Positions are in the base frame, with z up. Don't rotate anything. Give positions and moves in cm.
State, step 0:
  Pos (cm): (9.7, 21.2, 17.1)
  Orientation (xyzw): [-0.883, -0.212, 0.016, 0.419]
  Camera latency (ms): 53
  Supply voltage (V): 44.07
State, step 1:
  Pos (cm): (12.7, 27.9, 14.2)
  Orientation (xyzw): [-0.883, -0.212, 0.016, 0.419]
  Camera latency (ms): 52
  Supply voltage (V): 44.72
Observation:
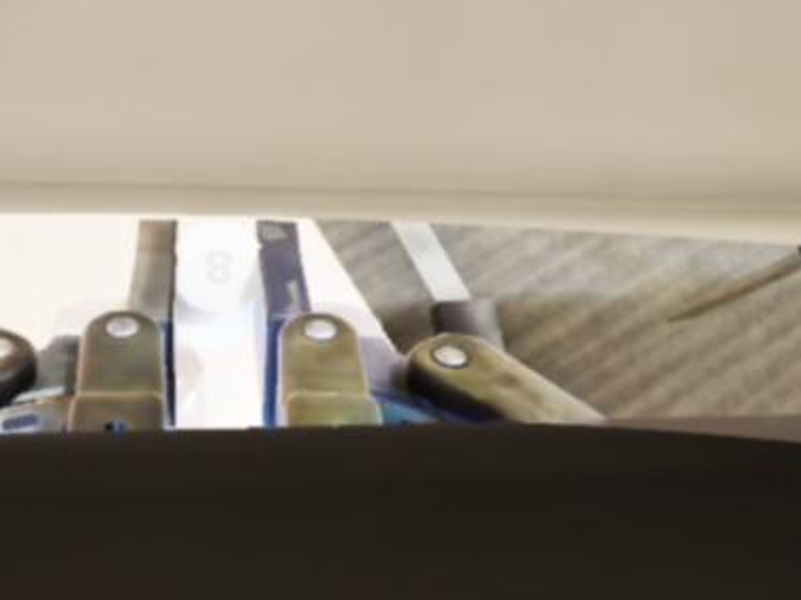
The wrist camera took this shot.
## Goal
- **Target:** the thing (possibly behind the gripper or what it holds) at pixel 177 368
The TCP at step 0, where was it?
(9.7, 21.2, 17.1)

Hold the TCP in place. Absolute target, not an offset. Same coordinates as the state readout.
(12.7, 27.9, 14.2)
